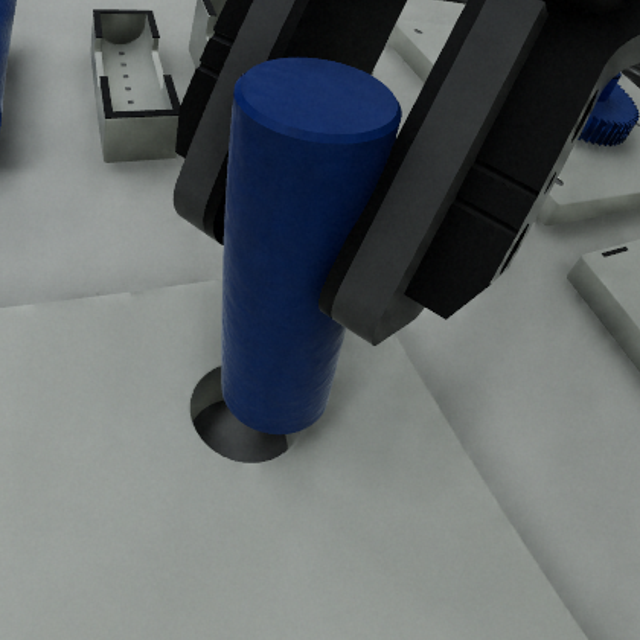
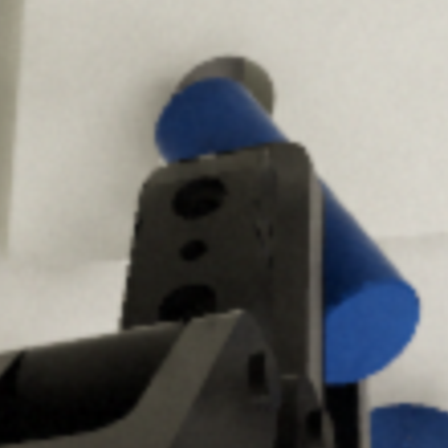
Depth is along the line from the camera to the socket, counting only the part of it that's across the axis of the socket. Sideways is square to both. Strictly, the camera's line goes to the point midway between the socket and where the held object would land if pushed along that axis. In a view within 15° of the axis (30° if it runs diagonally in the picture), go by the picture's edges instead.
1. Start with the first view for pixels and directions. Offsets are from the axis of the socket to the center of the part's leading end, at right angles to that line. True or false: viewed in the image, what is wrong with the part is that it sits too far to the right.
True

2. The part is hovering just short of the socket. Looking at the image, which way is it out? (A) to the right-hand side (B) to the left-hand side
A

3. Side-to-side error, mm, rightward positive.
3.2 mm

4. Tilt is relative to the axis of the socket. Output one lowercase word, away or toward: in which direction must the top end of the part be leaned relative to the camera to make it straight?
toward

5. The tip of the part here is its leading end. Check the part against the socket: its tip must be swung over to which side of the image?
Left

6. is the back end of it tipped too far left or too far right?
left

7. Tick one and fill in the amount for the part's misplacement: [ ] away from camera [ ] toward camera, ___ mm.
Away from camera, 2.8 mm

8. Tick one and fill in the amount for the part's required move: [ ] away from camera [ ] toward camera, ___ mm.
Toward camera, 2.8 mm

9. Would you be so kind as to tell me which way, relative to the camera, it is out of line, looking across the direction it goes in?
Away from the camera
